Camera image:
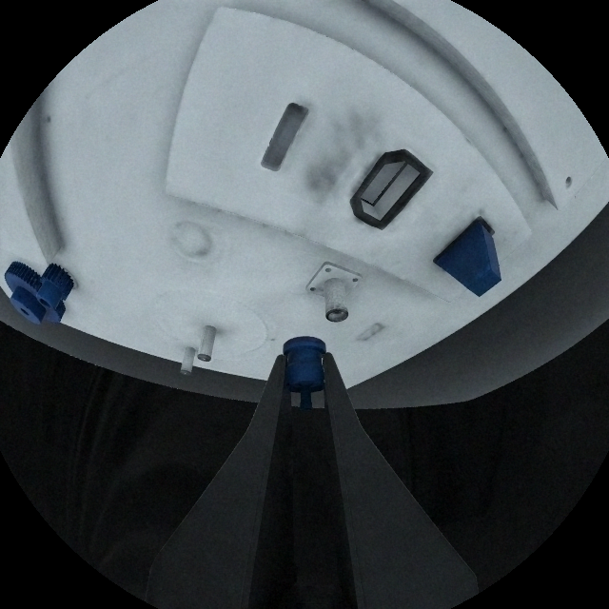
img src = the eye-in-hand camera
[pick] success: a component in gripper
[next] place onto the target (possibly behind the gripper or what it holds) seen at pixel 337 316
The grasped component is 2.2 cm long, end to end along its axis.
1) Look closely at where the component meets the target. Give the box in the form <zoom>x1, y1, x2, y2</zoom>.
<zoom>230, 260, 400, 430</zoom>
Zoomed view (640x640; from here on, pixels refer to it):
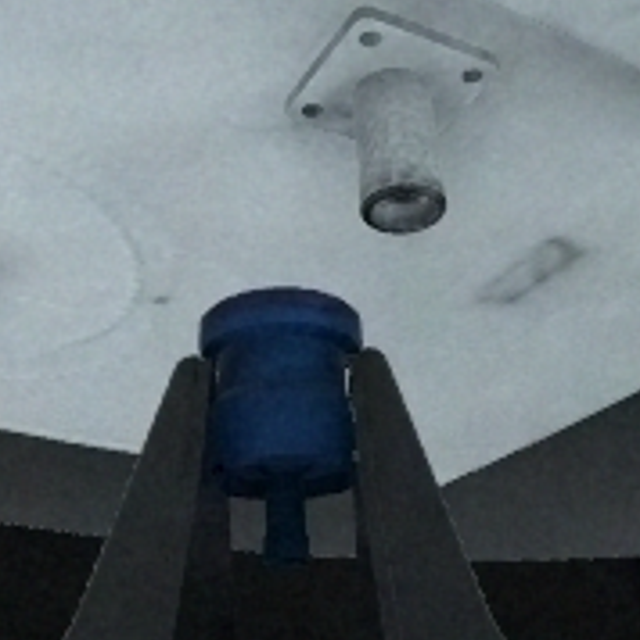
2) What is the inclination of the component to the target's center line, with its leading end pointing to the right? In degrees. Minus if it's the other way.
-1
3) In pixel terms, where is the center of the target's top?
(404, 213)
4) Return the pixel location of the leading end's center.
(280, 322)
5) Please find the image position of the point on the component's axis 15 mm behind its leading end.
(284, 483)
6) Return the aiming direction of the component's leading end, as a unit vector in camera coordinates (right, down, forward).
[-0.02, -0.81, 0.59]
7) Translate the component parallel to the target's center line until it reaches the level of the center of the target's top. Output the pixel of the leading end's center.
(279, 218)
